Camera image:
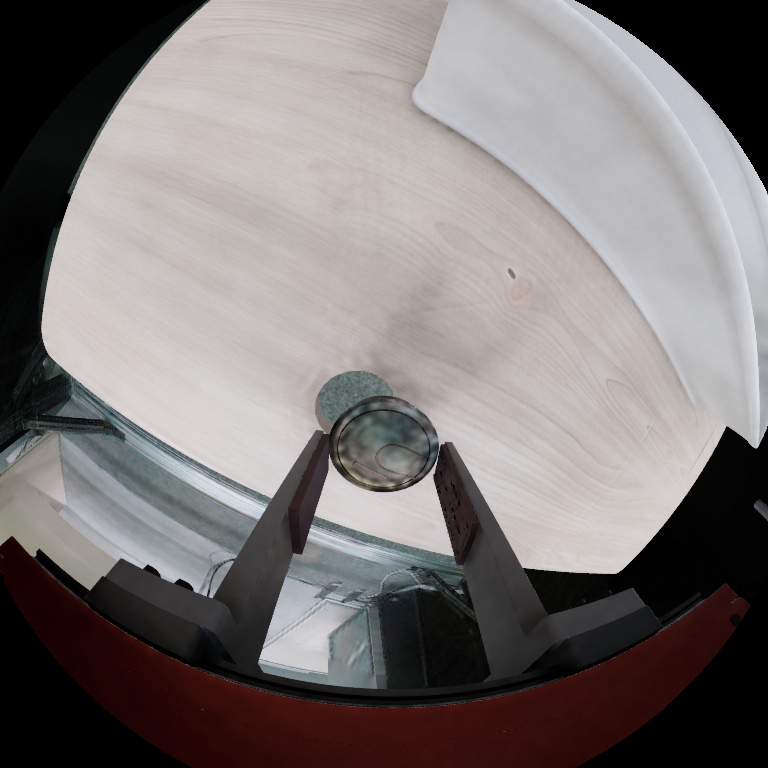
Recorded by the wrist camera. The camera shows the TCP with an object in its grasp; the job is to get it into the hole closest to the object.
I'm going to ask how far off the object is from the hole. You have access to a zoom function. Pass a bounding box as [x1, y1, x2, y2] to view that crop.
[280, 320, 520, 560]
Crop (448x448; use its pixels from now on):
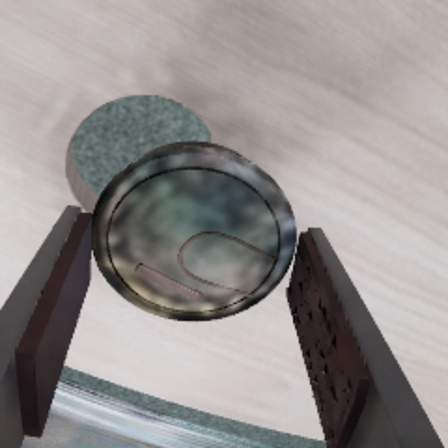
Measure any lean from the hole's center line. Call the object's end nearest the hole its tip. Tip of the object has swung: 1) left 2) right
2
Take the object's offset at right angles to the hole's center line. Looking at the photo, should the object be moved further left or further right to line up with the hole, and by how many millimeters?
Further left, 11.9 mm
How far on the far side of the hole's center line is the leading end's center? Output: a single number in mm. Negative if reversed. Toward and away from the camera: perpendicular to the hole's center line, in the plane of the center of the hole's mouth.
4.7
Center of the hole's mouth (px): (142, 168)
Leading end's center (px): (192, 216)
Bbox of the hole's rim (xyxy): [66, 95, 219, 234]
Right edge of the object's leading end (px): (274, 209)
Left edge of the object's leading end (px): (111, 221)
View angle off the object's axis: 30°
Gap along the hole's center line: 22.5 mm
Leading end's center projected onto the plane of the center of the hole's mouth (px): (184, 178)
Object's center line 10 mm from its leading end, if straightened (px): (196, 237)
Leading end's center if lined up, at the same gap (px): (144, 206)
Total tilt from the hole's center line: 7°
